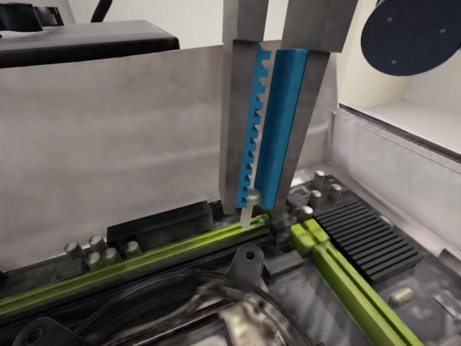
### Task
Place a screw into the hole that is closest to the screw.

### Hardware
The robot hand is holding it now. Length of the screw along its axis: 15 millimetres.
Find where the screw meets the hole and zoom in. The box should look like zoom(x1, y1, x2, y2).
zoom(180, 160, 300, 280)
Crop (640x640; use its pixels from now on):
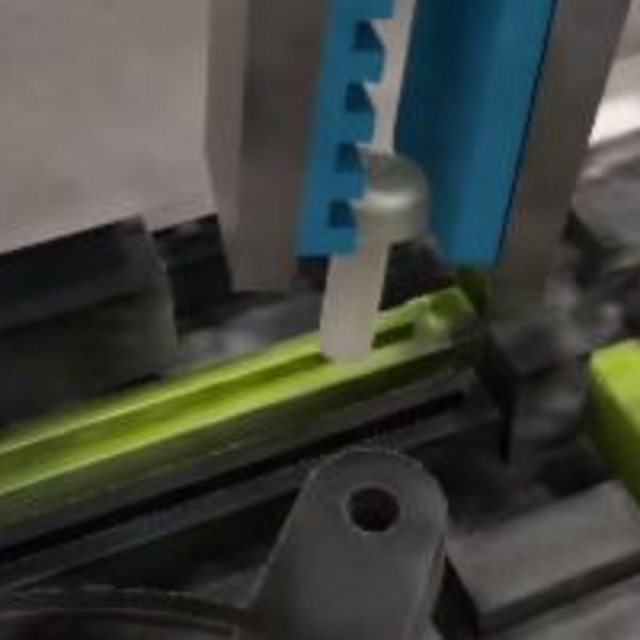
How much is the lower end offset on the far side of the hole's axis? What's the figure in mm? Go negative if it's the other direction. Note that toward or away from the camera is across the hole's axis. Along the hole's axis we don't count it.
+1.3
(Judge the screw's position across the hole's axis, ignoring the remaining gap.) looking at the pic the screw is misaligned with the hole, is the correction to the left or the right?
to the right
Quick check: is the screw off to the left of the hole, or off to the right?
It's off to the left.
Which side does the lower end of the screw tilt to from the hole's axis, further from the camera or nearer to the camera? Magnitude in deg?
10.2° nearer
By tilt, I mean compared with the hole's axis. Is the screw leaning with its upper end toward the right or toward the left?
Its upper end is leaning toward the right.
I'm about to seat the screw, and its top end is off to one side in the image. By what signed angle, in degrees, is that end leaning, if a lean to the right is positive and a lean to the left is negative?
7.0°
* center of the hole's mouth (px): x=373, y=508
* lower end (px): x=343, y=349
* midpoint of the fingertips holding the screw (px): x=365, y=204
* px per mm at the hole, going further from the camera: 11.0
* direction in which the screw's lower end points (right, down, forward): [-0.11, 0.89, 0.45]
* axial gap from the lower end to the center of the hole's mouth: 17.2 mm
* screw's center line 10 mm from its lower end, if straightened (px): x=344, y=250
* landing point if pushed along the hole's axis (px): x=342, y=493
